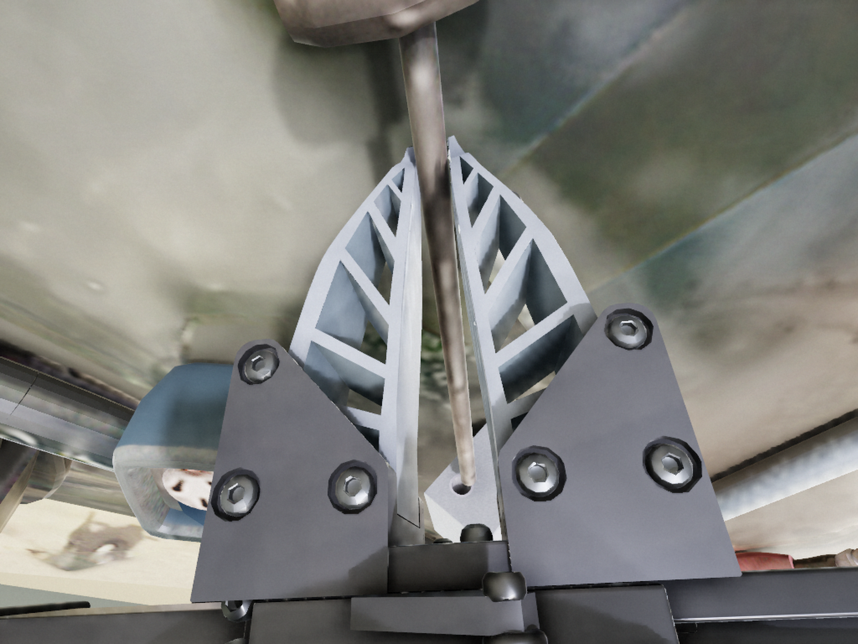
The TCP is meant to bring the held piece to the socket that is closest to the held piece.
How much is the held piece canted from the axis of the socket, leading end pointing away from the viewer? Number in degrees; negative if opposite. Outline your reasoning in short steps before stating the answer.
Leading end at [468, 479]
50 mm back along its center line: [460, 418]
If it were straight, that would be at [460, 419]
The difference has a component of 1.0 px away from the viewer
At about 2.22 px/mm, that's 1.0 / 2.22 = 0.5 mm
Its rear end leans asin(0.5 / 50) = 1° that way, so its leading end points toward the viewer
Answer: -1
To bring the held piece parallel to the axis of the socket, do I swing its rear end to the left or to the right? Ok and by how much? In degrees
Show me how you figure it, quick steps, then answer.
Leading end at [468, 479]
50 mm back along its center line: [460, 418]
If it were straight, that would be at [460, 419]
The difference has a component of 0.7 px to the left
At about 2.59 px/mm, that's 0.7 / 2.59 = 0.3 mm
Its rear end leans asin(0.3 / 50) = 0° that way
Answer: 0 deg
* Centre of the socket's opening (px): [461, 485]
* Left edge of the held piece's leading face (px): [461, 480]
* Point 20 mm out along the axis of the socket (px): [458, 465]
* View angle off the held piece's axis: 26 deg
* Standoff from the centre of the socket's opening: 8.5 mm
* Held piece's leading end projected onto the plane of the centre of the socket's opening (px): [469, 487]
